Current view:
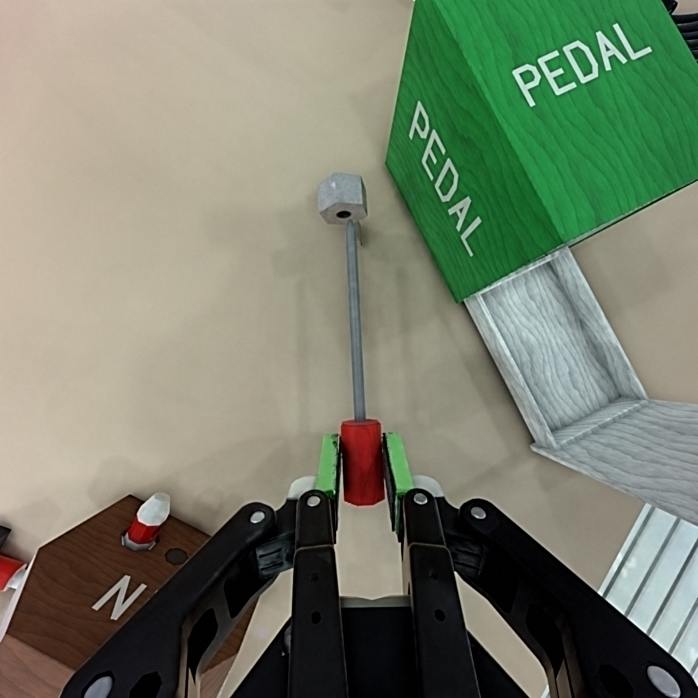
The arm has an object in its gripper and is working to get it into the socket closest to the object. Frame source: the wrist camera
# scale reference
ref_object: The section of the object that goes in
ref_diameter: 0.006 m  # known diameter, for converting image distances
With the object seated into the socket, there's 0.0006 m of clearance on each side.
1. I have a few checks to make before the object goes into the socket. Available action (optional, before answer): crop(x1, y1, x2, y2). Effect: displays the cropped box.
crop(290, 190, 390, 290)
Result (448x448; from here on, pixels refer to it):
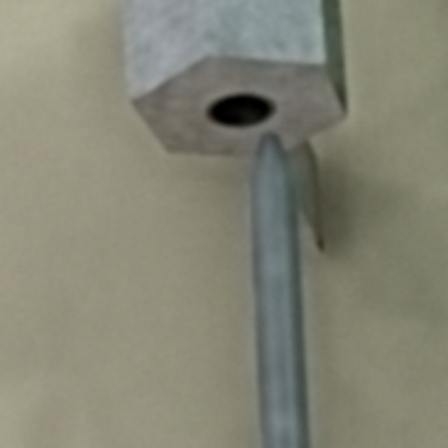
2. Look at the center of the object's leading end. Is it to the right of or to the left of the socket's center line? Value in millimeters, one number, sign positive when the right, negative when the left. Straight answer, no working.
3.2
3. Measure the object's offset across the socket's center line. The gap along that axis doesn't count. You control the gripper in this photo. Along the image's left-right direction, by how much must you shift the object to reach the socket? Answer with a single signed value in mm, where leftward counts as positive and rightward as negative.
+3.2 mm
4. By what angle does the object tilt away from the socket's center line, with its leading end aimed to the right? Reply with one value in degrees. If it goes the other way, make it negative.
1
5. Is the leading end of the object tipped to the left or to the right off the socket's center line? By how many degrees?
Right, 1°
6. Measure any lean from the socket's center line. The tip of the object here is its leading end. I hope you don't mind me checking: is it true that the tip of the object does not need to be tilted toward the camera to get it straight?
No
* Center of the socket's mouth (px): (240, 111)
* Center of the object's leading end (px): (269, 135)
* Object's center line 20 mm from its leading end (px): (277, 296)
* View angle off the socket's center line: 63°
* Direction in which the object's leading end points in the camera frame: [-0.05, -1.00, 0.08]
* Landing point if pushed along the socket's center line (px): (267, 108)
